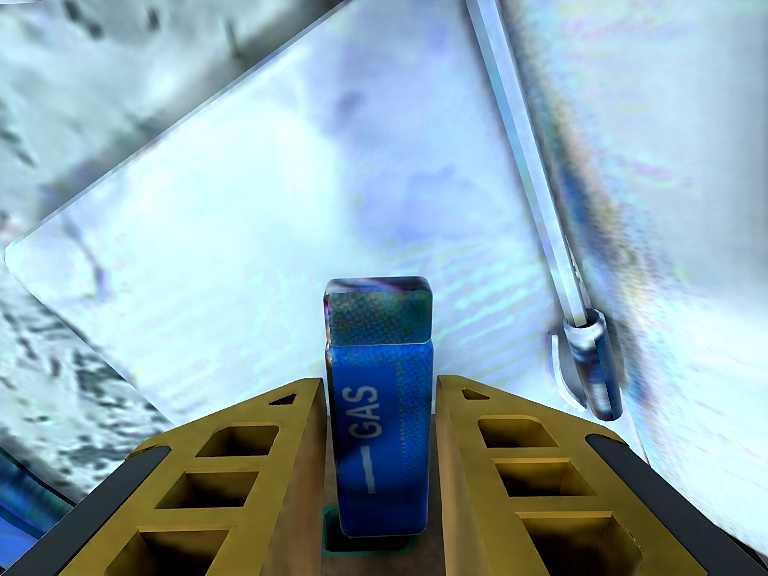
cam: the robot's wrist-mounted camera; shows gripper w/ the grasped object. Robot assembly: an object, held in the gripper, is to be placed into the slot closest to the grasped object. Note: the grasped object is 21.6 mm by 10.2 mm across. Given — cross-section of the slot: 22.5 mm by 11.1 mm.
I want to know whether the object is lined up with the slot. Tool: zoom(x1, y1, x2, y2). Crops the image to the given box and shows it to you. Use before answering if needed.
zoom(190, 176, 590, 576)
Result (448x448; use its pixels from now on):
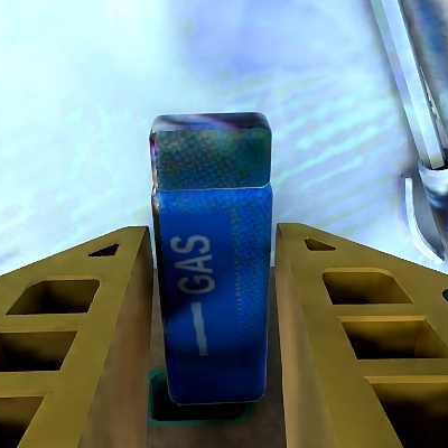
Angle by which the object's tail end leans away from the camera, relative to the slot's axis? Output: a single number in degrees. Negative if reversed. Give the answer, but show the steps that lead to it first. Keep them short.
Leading end at (216, 388)
50 mm back along its center line: (212, 203)
If it were straight, that would be at (217, 221)
The difference has a component of 18.9 px away from the camera
At about 3.72 px/mm, that's 18.9 / 3.72 = 5.1 mm
Its tail end leans asin(5.1 / 50) = 6° that way, so its leading end points toward the camera
Answer: 6
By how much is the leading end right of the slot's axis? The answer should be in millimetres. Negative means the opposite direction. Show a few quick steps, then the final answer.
Leading end at (216, 388), slot at (196, 394)
Gap along the axis ≈ 2.8 mm
Pushed straight in, it lands at (216, 395)
Its miss has a component of 20.3 px right
Scale that way ≈ 4.34 px/mm
Offset = 20.3 / 4.34 = 4.7 mm
Answer: 4.7
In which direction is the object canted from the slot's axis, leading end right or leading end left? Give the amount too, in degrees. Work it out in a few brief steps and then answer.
Leading end at (216, 388)
50 mm back along its center line: (212, 203)
If it were straight, that would be at (217, 221)
The difference has a component of 3.9 px left
At about 5.6 px/mm, that's 3.9 / 5.6 = 0.7 mm
Its tail end leans asin(0.7 / 50) = 1° that way, so its leading end points right
Answer: right, 1°
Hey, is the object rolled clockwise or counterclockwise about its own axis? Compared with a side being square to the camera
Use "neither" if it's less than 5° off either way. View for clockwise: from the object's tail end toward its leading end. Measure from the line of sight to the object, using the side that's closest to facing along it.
neither
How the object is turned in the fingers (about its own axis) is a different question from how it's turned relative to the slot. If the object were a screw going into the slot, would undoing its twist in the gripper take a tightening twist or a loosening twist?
It would take a tightening twist of 2 degrees.
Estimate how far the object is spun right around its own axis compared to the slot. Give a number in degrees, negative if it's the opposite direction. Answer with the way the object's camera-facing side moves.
1
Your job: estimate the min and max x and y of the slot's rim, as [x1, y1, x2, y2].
[146, 371, 245, 421]
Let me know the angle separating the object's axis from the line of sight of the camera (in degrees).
36°
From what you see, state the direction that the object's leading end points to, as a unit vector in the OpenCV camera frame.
[0.02, 0.91, 0.41]
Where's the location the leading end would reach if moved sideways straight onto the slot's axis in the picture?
(196, 387)
